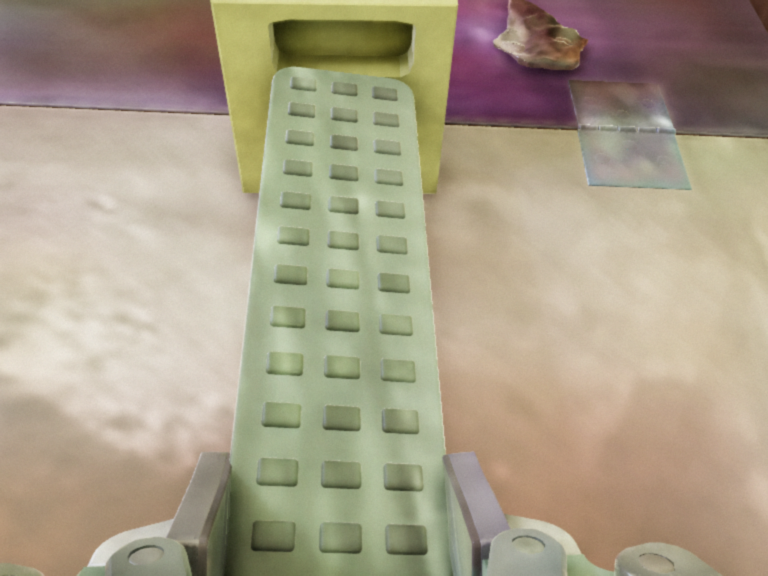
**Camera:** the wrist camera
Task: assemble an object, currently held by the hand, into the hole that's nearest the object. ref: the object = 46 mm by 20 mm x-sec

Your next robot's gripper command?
Roll the object 8° counterclockwise, as seen from its tail end. Move the object 14.6 mm toward the camera. Then slide it straight in.
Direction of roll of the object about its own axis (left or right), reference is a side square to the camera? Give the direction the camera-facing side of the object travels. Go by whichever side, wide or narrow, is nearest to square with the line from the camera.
right
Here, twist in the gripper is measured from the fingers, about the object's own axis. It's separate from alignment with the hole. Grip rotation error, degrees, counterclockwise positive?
-6°
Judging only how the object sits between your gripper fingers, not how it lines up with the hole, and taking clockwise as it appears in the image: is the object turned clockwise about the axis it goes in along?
Yes
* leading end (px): (341, 93)
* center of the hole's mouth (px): (342, 49)
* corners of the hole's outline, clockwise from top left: (267, 19), (416, 21), (412, 77), (273, 76)
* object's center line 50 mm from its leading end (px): (340, 197)
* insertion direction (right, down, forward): [-0.02, -0.78, 0.63]
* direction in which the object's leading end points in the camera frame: [-0.03, -0.78, 0.62]
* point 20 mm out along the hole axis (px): (341, 86)
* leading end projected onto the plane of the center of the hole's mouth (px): (341, 87)
